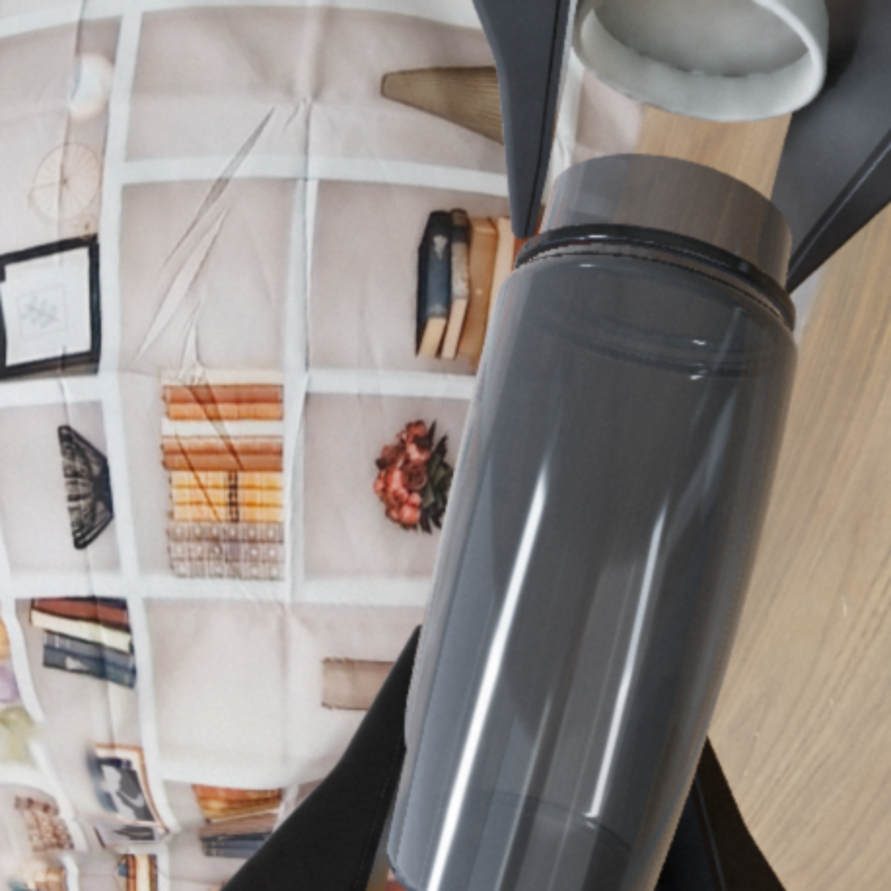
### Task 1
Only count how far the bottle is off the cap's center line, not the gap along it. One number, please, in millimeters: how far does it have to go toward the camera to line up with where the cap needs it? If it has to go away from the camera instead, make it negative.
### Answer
-2 mm
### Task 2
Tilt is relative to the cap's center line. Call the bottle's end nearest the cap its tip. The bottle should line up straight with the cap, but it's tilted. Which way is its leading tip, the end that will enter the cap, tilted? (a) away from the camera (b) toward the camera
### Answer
a
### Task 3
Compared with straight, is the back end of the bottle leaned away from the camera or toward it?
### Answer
Toward the camera
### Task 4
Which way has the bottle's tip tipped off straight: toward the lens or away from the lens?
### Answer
Away from the lens, by 4.9°.
